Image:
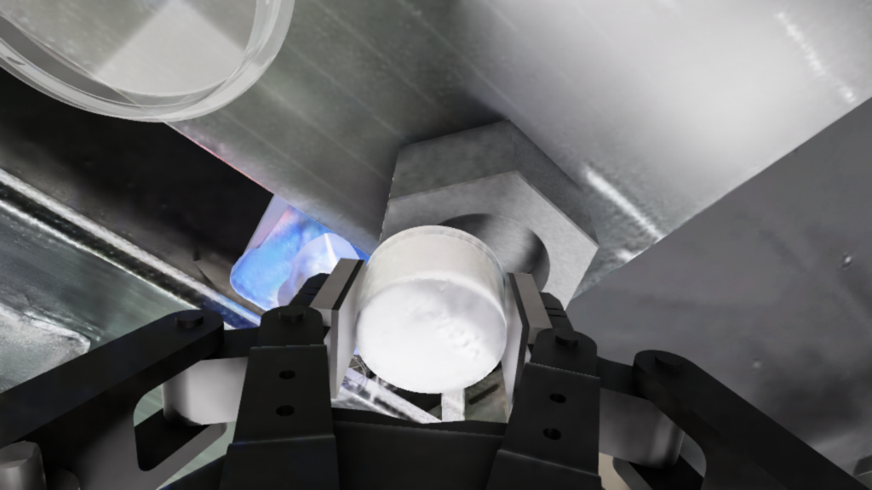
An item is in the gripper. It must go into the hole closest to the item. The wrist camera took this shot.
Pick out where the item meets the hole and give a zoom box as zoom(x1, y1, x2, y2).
zoom(230, 80, 610, 460)
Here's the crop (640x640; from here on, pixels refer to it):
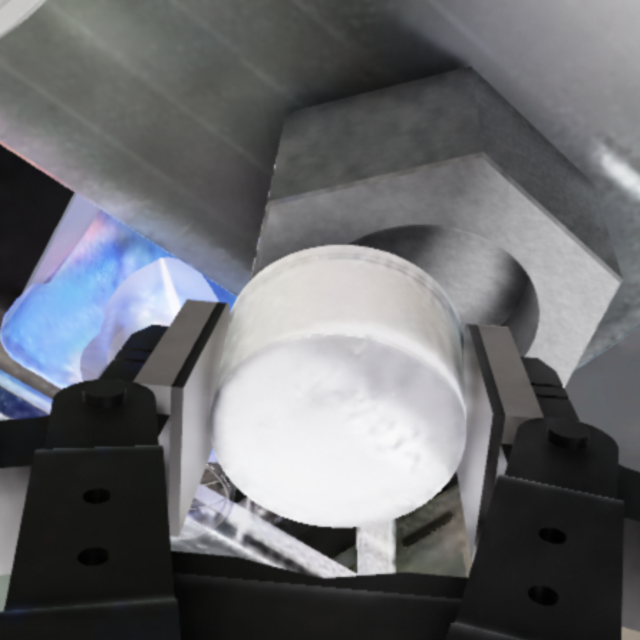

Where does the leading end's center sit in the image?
(344, 346)

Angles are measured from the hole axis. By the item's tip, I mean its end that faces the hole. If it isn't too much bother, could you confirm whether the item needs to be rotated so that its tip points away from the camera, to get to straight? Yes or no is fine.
No

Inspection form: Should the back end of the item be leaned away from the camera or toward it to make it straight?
The back end should be leaned 6.0° away from the camera.

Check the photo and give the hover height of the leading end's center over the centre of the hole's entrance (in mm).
7.7 mm

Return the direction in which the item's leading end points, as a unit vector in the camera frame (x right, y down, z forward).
[0.04, -0.53, 0.85]

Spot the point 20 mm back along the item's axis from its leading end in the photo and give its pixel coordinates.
(338, 424)

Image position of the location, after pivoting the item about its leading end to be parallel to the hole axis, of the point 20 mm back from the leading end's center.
(338, 434)

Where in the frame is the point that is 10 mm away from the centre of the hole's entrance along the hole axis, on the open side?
(420, 360)

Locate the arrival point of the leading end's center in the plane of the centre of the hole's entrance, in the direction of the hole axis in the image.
(346, 317)

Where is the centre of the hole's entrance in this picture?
(419, 321)

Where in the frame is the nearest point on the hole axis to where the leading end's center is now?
(420, 350)

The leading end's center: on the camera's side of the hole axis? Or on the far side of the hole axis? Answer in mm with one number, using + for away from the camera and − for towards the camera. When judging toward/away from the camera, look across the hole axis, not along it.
-0.5
